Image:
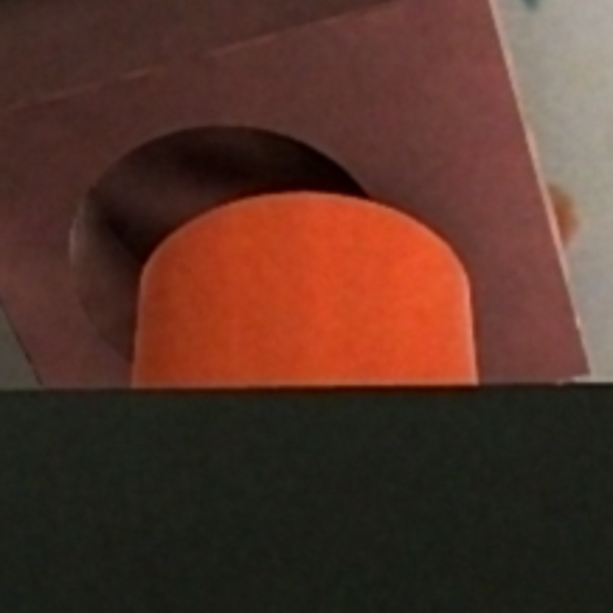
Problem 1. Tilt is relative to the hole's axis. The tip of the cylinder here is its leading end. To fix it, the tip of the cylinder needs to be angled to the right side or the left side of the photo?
It needs to be angled to the right side.
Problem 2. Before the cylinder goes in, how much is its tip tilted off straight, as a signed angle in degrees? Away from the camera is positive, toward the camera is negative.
-18°
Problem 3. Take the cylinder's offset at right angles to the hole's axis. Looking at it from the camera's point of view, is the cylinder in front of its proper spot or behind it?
front
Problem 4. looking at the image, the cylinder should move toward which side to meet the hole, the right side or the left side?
the left side
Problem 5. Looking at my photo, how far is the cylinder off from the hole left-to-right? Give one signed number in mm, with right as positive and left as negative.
+10.3 mm
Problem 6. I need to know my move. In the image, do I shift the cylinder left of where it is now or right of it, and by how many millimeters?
Left of it, 10.3 mm
